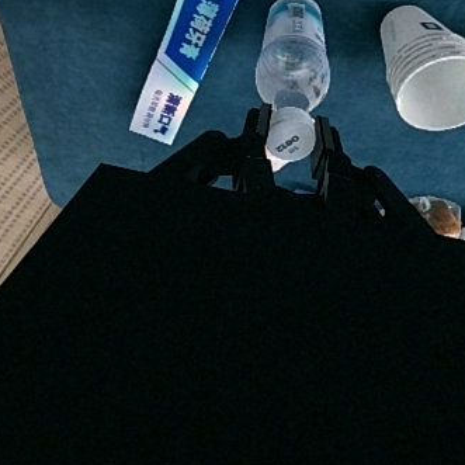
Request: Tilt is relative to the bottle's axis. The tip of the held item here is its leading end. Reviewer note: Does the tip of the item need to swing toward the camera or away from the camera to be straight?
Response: The tip needs to swing 11° toward the camera.
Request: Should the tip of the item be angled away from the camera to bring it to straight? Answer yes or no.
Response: no
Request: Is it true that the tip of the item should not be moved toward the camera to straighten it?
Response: No
